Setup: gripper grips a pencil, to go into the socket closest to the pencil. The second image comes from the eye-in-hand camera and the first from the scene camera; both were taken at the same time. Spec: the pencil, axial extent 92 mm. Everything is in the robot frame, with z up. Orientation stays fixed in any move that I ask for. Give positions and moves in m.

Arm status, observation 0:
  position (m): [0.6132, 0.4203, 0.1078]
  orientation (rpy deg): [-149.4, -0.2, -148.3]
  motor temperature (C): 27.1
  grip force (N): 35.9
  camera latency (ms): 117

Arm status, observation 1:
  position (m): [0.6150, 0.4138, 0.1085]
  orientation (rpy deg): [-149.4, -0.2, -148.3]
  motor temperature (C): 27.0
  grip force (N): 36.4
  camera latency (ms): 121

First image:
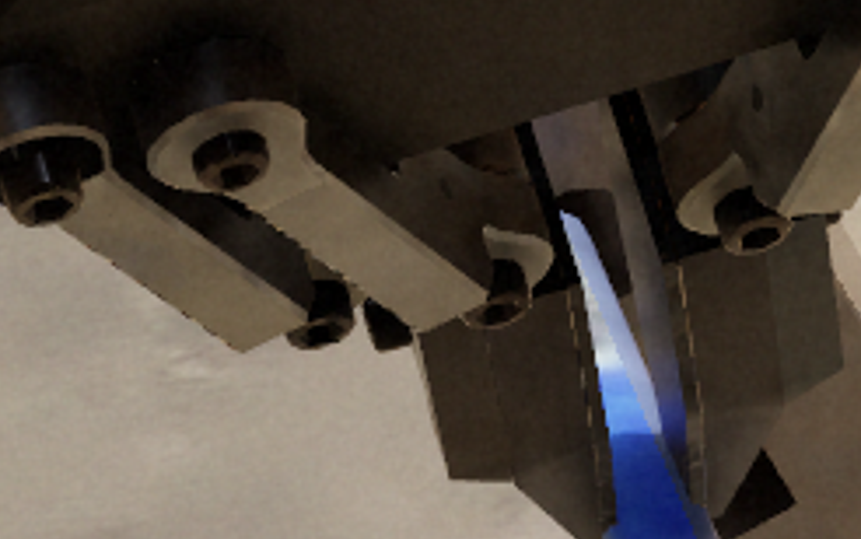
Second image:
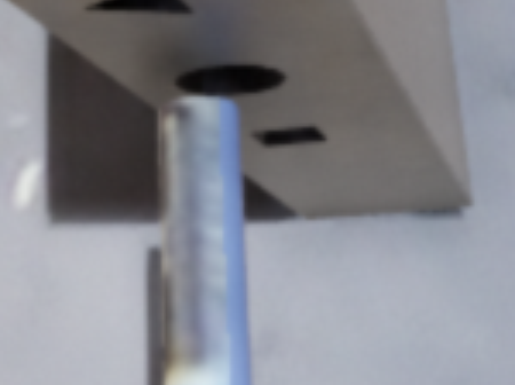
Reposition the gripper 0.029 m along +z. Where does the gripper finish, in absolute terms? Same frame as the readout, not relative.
[0.6150, 0.4138, 0.1375]

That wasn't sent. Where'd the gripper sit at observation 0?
[0.6132, 0.4203, 0.1078]

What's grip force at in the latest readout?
36.4 N
